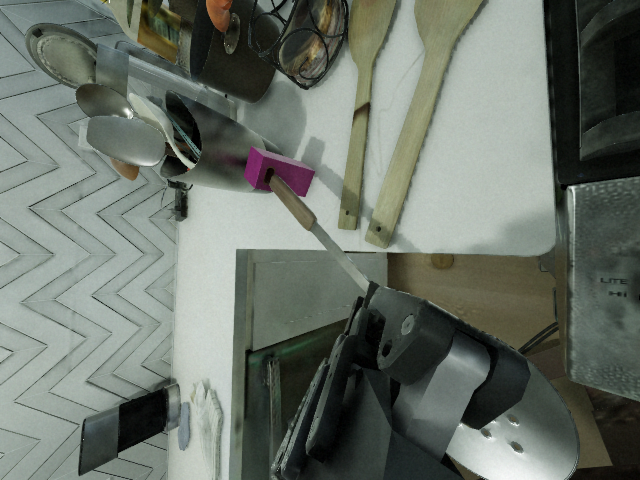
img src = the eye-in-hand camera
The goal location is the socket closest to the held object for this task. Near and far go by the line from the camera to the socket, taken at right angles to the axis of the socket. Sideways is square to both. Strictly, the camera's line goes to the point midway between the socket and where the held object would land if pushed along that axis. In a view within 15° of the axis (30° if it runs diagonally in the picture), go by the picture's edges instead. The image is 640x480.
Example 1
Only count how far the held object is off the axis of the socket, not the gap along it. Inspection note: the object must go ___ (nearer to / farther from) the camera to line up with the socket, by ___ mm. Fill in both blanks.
Nearer to, 5 mm
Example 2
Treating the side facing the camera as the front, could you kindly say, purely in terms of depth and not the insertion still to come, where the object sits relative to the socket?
Behind it
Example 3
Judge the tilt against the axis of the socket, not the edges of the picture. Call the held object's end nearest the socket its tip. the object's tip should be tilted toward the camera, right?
no
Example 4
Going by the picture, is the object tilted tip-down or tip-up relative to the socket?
tip-up
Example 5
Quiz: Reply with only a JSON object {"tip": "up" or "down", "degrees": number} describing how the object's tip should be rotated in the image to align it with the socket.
{"tip": "down", "degrees": 3}
